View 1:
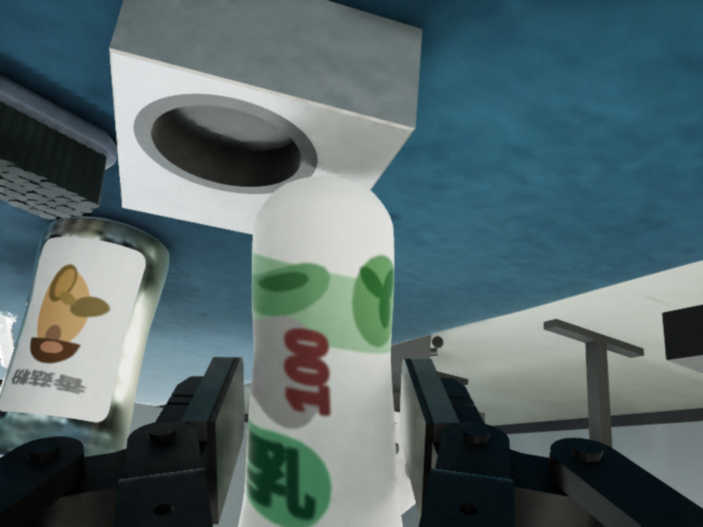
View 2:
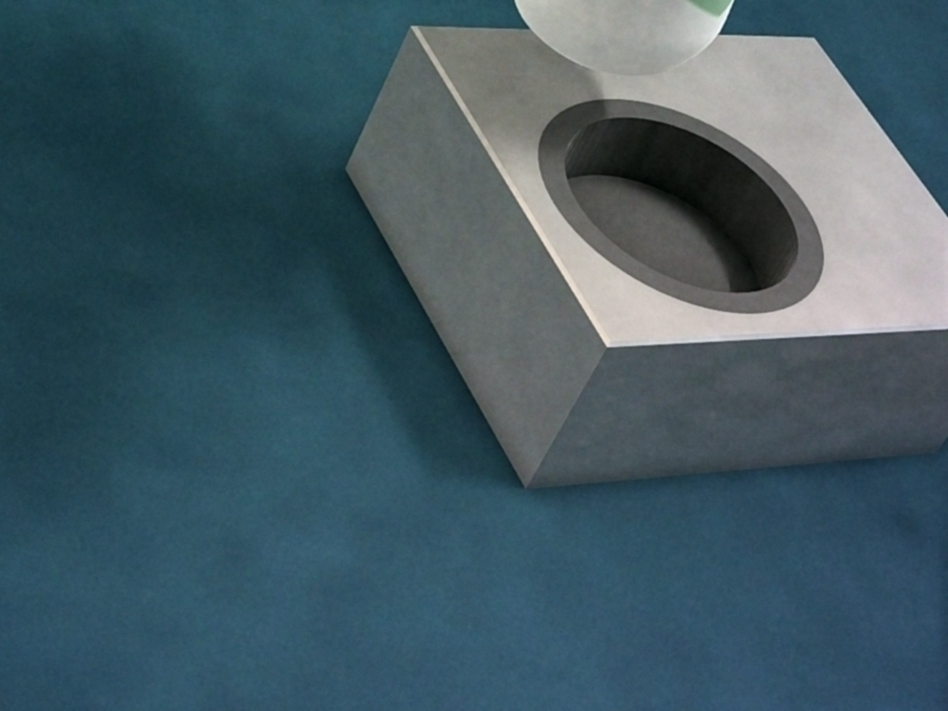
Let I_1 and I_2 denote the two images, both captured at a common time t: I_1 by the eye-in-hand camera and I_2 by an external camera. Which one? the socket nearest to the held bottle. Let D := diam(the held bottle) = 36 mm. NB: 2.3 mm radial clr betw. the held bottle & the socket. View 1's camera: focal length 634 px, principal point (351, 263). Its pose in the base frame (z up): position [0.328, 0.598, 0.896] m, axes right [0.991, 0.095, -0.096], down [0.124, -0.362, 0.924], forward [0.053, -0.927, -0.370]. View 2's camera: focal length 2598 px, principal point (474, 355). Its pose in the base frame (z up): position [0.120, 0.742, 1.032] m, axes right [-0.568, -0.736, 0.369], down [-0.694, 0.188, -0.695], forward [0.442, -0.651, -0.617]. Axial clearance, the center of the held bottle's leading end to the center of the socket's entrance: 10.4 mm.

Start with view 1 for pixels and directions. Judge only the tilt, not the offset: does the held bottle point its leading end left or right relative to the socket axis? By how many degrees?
Left, 6 degrees

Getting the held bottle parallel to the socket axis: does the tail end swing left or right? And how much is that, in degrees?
Left, 6 degrees

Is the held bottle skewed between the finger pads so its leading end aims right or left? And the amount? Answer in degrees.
0 degrees

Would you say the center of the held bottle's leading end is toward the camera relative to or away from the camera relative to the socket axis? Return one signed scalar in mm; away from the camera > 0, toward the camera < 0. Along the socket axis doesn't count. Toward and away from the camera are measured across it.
-5.7
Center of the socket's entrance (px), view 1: (227, 150)
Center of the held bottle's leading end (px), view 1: (323, 192)
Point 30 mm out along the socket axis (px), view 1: (207, 250)
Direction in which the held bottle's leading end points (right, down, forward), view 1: [-0.01, -0.93, 0.36]
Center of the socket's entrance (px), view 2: (682, 202)
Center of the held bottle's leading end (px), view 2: (592, 42)
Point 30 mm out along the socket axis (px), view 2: (765, 57)
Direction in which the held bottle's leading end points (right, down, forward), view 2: [-0.31, 0.76, 0.57]
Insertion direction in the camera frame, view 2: [-0.37, 0.69, 0.62]
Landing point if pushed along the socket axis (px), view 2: (567, 91)
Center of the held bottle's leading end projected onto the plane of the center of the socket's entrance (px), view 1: (328, 158)
